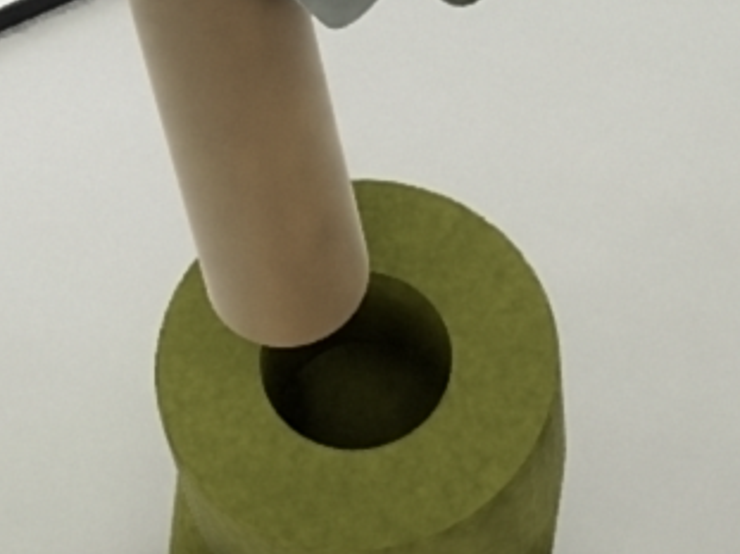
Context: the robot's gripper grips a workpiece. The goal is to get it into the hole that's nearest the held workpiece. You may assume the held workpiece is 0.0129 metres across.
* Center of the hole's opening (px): (355, 359)
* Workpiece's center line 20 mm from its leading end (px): (257, 154)
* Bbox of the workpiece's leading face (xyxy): [205, 197, 369, 346]
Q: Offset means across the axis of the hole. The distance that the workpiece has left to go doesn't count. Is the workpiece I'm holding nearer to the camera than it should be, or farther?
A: It's nearer than it should be.
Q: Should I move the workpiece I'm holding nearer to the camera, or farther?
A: I should move it farther.
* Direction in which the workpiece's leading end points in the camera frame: [0.13, 0.54, 0.83]
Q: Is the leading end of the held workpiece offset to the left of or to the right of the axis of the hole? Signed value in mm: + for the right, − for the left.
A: -4.0
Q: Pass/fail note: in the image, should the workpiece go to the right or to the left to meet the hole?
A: To the right
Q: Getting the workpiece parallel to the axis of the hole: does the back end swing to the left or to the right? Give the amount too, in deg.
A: 1° right
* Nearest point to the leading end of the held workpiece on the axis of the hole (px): (332, 242)
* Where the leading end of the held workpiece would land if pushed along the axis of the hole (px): (313, 386)
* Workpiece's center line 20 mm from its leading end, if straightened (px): (261, 155)
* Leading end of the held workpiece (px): (287, 271)
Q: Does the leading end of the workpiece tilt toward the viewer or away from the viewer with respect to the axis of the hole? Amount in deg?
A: 0°
